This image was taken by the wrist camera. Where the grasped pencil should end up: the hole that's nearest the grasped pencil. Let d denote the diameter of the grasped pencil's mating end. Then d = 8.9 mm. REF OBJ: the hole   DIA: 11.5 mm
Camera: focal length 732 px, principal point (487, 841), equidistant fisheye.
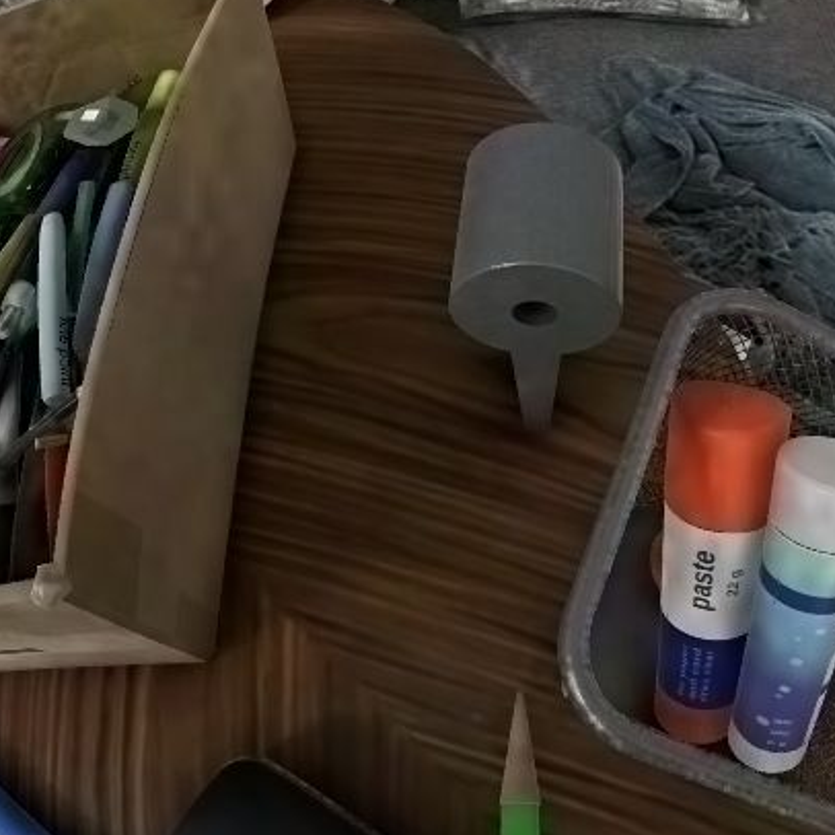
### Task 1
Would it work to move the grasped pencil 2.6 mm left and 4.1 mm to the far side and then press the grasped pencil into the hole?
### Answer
Not yet. That move goes the wrong way. Swing the grasped pencil's back end 4 deg left and 7 deg to the far side, pivoting on its leading end. Move the grasped pencil 2.6 mm left and 4.1 mm to the near side. Then slide it straight in.
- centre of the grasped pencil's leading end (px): (520, 691)
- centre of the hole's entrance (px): (535, 313)
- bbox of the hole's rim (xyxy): [511, 301, 558, 326]
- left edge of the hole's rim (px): (511, 312)
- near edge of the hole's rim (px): (535, 301)
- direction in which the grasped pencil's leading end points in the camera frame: [0.00, -1.00, 0.00]
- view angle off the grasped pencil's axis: 78 deg
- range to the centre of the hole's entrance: 19.4 cm
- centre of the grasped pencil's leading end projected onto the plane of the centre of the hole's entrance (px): (544, 323)
